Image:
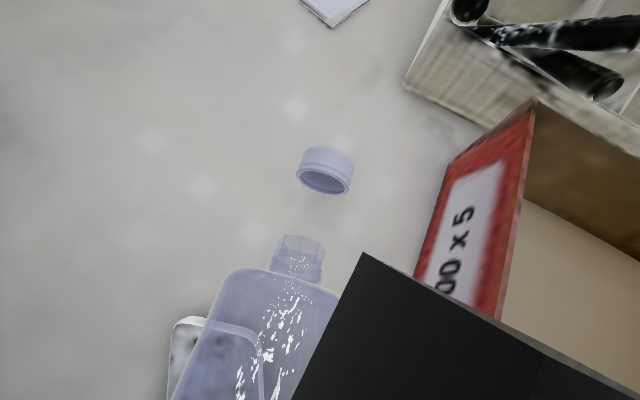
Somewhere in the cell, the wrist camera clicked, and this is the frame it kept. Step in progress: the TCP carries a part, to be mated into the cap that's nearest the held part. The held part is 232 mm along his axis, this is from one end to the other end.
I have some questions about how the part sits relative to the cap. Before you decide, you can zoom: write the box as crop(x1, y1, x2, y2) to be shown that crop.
crop(130, 30, 500, 400)
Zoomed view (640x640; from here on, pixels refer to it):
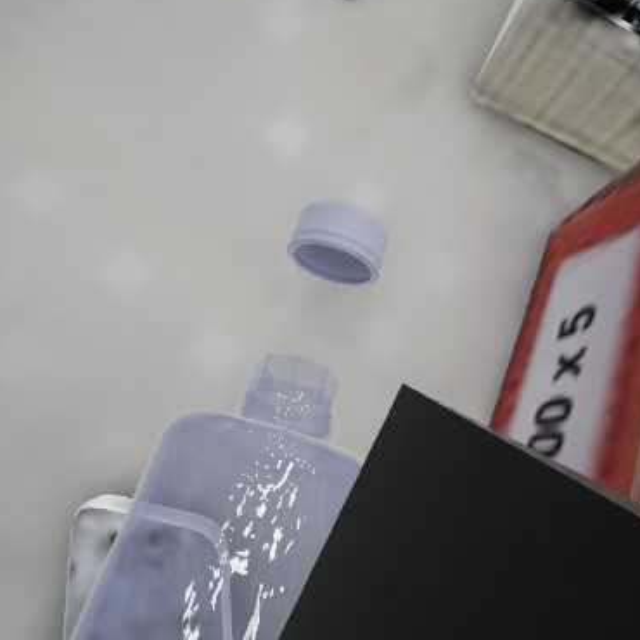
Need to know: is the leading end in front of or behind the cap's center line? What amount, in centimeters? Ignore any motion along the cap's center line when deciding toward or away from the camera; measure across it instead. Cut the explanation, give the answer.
behind, 0.61 cm
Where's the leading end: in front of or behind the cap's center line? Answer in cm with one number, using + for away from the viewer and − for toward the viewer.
0.61
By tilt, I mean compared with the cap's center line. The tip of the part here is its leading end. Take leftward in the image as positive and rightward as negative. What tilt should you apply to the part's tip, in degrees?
-2°
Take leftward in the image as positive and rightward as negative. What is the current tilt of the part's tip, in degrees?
2°
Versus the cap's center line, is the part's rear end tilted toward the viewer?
yes
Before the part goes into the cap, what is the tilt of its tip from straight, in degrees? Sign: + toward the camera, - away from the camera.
-14°
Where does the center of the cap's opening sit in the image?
[332, 265]
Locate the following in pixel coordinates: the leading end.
[298, 372]
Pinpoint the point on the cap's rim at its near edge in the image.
[337, 248]
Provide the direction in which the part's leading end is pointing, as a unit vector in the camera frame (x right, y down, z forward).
[0.23, -0.81, 0.54]
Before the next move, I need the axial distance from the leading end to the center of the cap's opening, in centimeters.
3.46 cm
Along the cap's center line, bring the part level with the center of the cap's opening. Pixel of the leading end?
[330, 272]
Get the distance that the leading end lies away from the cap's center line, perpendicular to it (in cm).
0.61 cm
